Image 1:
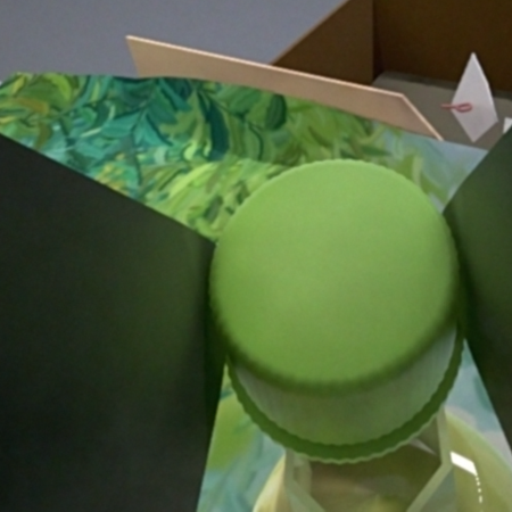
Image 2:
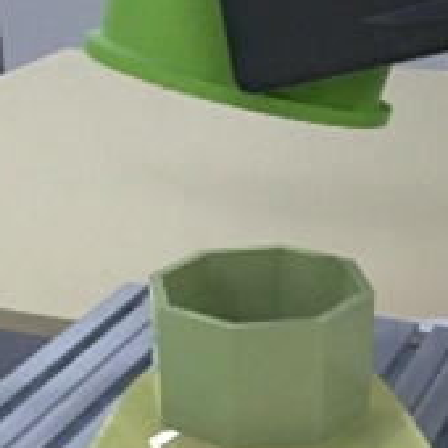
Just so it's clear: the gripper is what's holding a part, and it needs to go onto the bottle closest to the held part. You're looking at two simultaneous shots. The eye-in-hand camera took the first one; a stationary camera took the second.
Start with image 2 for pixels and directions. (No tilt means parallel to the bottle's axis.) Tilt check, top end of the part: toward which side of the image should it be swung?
Left

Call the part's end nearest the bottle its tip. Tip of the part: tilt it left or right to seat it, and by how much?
Right by 14°

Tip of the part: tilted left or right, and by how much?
Left by 14°

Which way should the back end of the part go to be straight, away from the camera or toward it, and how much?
Toward the camera, 6 degrees.

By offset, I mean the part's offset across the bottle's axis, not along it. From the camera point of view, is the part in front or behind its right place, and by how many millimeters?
In front, 0.8 mm

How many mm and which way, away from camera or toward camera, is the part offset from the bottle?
0.8 mm toward the camera.

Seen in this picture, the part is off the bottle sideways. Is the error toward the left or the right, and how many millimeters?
Toward the left, 2.6 mm
